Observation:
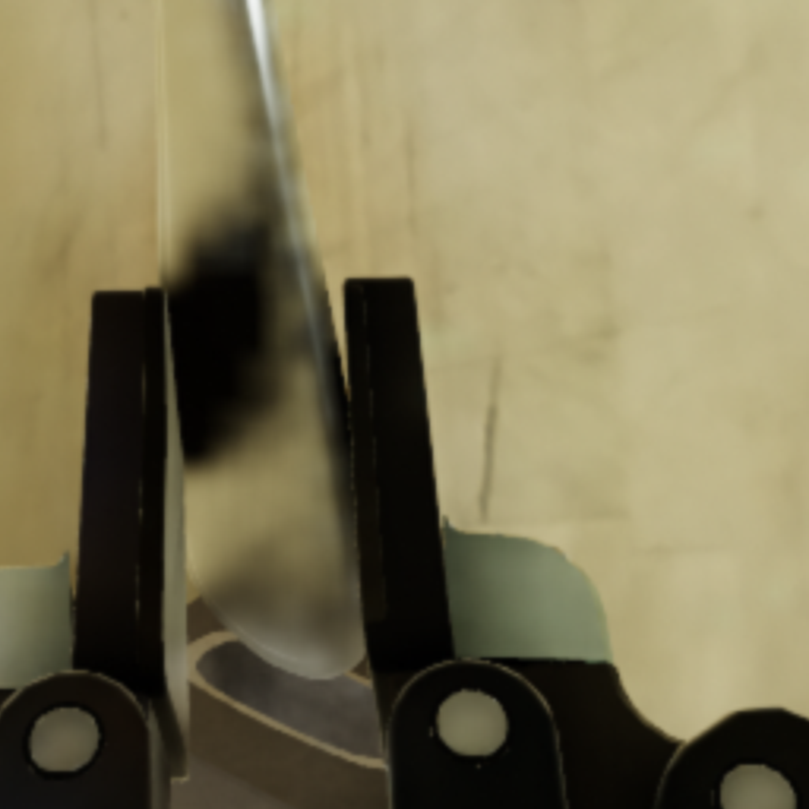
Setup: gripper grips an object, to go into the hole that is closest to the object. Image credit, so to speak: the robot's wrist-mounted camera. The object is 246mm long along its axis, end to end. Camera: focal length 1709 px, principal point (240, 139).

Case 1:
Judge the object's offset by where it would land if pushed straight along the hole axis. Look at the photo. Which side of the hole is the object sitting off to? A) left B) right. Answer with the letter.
A
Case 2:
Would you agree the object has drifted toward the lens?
No
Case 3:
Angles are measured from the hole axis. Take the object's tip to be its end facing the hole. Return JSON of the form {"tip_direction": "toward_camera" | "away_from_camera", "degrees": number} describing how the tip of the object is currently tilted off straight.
{"tip_direction": "away_from_camera", "degrees": 14}
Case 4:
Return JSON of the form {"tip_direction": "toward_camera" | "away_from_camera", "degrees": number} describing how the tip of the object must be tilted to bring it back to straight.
{"tip_direction": "toward_camera", "degrees": 14}
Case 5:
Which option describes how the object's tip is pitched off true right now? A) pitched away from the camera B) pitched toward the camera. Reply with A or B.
A
